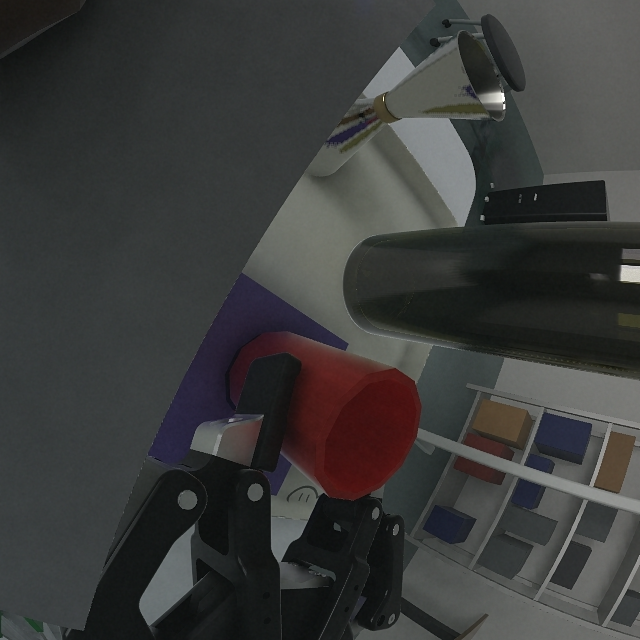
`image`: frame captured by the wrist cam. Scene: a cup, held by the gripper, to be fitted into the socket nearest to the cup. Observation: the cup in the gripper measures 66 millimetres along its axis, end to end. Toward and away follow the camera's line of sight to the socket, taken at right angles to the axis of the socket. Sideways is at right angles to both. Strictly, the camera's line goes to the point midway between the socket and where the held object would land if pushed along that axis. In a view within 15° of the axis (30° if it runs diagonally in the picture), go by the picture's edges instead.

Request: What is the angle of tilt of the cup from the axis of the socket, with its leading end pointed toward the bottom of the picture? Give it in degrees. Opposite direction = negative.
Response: -3
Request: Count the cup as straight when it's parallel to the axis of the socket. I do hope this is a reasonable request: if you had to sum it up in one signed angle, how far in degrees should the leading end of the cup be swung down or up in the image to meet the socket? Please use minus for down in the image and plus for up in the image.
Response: -3°
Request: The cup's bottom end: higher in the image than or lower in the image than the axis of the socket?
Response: higher
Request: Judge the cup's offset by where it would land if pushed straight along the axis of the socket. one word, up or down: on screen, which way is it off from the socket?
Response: up
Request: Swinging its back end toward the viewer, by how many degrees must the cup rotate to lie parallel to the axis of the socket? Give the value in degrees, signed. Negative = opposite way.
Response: -1
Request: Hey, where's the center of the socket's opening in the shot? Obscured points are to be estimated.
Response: (269, 380)
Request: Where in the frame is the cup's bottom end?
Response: (274, 379)
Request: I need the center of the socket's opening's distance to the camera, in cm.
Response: 15.7 cm
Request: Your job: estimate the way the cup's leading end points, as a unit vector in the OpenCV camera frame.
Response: [-0.57, -0.14, 0.81]
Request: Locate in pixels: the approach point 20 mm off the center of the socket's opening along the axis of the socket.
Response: (293, 393)
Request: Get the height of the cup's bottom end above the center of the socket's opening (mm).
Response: 3.7 mm
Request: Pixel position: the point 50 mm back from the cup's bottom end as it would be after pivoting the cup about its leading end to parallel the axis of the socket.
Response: (348, 414)
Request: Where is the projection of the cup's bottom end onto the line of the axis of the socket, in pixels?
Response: (273, 382)
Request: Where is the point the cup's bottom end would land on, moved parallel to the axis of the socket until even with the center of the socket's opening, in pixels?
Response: (270, 377)
